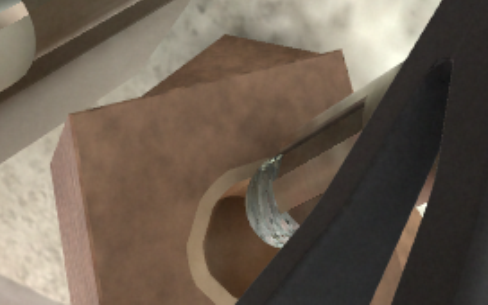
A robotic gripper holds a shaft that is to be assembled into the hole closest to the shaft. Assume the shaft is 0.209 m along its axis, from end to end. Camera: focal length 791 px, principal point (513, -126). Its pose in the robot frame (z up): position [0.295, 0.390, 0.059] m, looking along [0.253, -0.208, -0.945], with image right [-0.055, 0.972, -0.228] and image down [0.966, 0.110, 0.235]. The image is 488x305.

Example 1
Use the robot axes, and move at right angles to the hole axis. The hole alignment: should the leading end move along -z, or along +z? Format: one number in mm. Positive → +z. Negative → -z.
5.2
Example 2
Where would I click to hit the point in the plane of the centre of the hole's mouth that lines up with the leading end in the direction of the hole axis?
(282, 203)
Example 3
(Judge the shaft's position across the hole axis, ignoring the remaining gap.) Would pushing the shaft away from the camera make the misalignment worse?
Yes
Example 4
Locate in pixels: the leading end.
(285, 201)
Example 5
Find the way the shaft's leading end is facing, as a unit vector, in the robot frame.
[0.66, -0.68, -0.31]
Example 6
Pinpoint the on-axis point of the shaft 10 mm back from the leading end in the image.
(310, 188)
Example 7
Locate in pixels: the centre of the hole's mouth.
(265, 235)
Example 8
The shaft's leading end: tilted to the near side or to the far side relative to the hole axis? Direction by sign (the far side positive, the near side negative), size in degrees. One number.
-11
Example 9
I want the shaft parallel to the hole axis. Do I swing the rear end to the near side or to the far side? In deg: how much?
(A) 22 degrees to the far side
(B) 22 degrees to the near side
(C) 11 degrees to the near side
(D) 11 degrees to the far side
C
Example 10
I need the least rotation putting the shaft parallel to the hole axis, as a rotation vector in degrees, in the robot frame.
[8, 7, 3]
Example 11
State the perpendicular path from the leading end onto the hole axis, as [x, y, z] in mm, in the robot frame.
[3.3, -0.6, 5.2]
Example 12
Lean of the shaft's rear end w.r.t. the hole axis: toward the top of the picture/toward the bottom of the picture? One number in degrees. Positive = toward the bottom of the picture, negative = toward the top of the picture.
-1
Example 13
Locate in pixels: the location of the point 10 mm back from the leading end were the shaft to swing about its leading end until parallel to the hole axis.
(301, 193)
